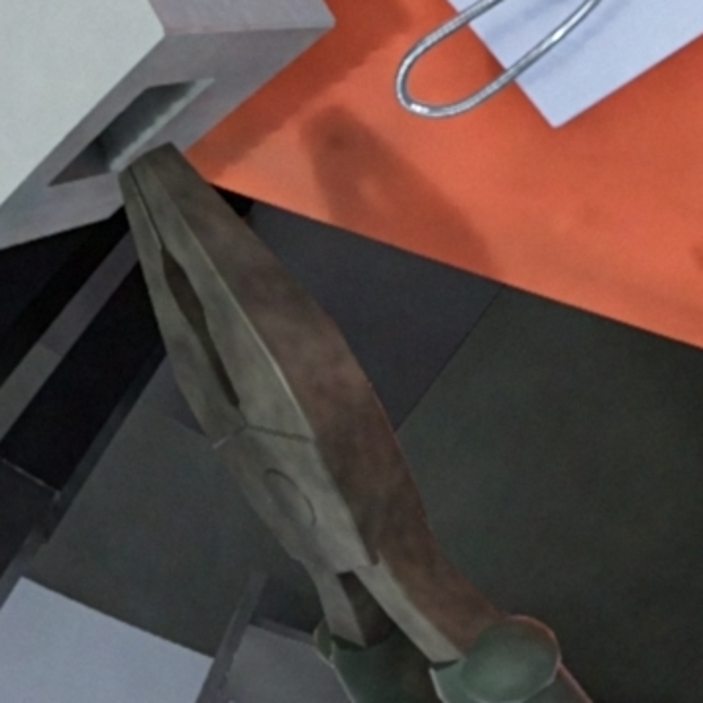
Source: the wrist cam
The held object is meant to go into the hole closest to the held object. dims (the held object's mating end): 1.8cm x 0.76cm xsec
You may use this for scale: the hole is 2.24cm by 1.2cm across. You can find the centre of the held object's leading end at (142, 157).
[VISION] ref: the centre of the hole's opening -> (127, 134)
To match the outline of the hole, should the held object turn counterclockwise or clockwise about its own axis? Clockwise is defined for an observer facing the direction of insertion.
Clockwise
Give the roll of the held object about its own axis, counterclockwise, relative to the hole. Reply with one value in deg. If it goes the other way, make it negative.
+18.3
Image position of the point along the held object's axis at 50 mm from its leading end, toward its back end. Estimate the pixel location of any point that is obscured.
(341, 513)
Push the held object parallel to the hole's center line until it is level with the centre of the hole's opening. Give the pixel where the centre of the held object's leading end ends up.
(130, 133)
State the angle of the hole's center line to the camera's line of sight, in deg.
73.1 deg
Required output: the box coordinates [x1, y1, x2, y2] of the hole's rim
[43, 77, 217, 188]
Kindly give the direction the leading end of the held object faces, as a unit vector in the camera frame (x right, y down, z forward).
[-0.47, -0.88, -0.05]
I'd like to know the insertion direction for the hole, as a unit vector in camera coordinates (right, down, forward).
[-0.50, -0.86, 0.12]
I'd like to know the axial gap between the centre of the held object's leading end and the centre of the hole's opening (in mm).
3.4 mm
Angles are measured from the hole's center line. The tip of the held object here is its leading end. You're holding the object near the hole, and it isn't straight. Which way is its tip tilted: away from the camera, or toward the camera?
toward
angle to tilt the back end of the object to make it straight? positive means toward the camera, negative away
+9.8°
